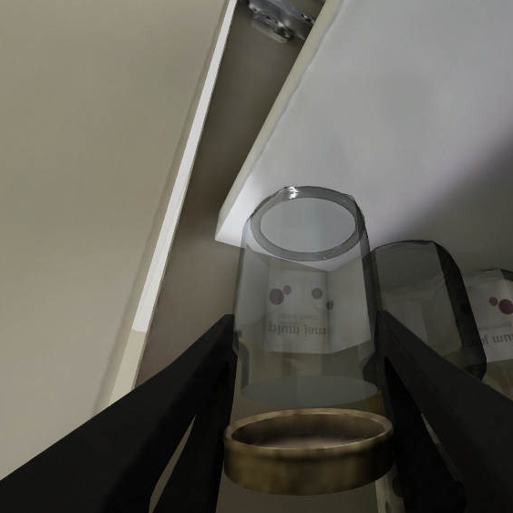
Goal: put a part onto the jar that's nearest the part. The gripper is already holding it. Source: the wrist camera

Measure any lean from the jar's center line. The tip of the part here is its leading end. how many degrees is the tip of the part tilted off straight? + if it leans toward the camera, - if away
+20°
